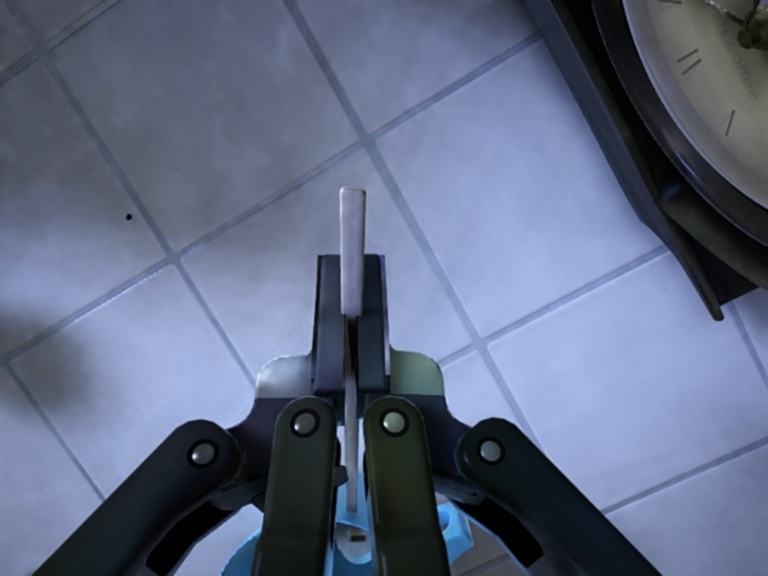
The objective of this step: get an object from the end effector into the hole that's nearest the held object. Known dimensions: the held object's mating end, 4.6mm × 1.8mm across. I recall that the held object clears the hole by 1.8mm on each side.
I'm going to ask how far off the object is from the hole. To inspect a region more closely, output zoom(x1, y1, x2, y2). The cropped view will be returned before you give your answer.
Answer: zoom(290, 476, 390, 576)
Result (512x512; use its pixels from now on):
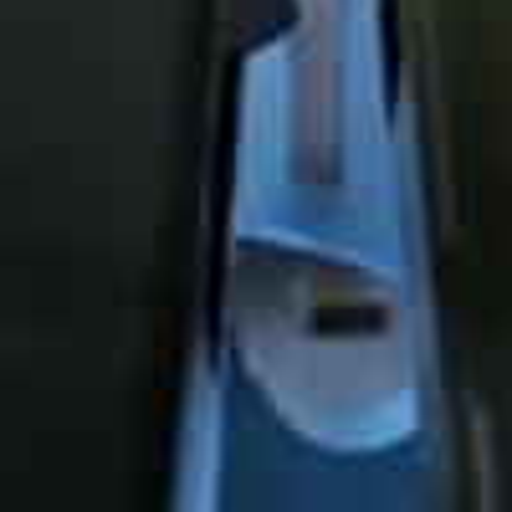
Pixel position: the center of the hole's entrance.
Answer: [340, 302]
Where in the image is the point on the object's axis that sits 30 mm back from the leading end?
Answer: [315, 51]
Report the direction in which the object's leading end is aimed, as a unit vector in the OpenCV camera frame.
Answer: [-0.05, 0.64, 0.77]
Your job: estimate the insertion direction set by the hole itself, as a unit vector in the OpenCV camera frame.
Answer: [0.02, 0.54, 0.84]
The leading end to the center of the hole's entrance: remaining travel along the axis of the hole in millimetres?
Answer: Can't tell exactly from nearly end-on: roughly 3 to 31 mm. A side view would settle it.
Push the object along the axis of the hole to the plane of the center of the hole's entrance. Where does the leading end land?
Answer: [332, 226]
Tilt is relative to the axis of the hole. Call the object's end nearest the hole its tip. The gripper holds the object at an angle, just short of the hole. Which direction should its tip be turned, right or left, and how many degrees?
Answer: Right, 3.9 degrees
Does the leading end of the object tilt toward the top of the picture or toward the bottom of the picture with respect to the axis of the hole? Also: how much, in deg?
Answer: Down, 7.6 degrees
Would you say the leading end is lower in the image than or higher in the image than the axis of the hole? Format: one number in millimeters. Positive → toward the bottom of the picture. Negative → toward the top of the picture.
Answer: -6.2
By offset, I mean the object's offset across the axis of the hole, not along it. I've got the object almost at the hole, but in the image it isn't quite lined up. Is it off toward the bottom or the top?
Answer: top
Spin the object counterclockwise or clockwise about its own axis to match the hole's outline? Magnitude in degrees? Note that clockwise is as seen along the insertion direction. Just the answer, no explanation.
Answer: Counterclockwise, 8.4 degrees
